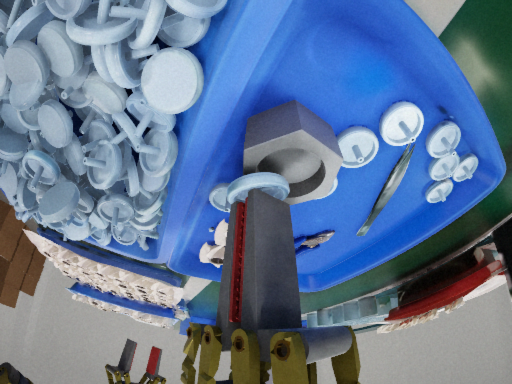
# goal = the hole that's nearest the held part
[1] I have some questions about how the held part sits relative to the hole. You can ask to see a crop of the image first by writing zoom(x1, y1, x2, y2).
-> zoom(140, 70, 350, 280)
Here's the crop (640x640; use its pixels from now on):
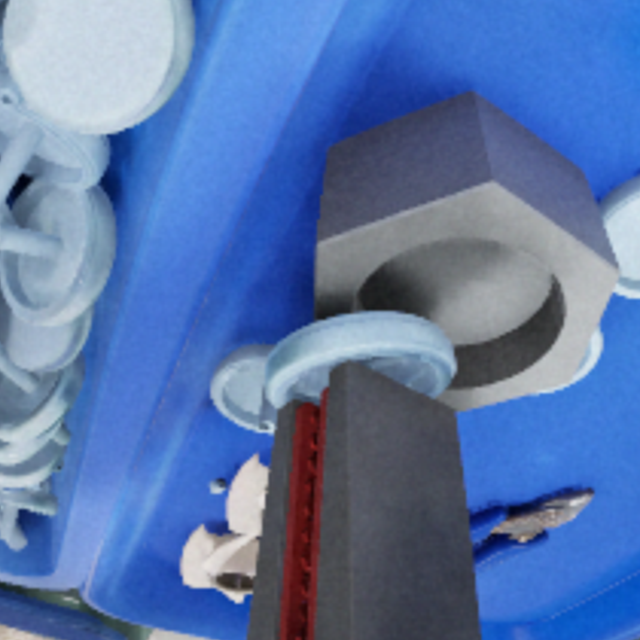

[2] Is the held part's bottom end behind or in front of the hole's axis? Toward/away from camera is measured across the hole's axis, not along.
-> Behind

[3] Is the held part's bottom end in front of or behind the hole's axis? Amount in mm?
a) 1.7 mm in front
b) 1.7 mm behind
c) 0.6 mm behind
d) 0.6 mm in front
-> b

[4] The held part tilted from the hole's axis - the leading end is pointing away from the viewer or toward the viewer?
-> Toward

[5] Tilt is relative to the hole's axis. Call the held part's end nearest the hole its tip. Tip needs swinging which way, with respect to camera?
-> Away from the camera.

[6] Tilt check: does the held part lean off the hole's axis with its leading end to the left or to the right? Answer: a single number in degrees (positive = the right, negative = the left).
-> -8
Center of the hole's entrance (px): x=459, y=322
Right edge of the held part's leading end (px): x=445, y=340
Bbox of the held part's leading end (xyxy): [267, 310, 445, 389]
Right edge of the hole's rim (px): x=565, y=320
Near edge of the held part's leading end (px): x=353, y=312
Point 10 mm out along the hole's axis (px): x=463, y=366
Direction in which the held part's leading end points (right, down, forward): [-0.13, -0.91, 0.39]
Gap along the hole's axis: 5.4 mm
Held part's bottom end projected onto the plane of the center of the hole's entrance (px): x=358, y=331
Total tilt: 19°
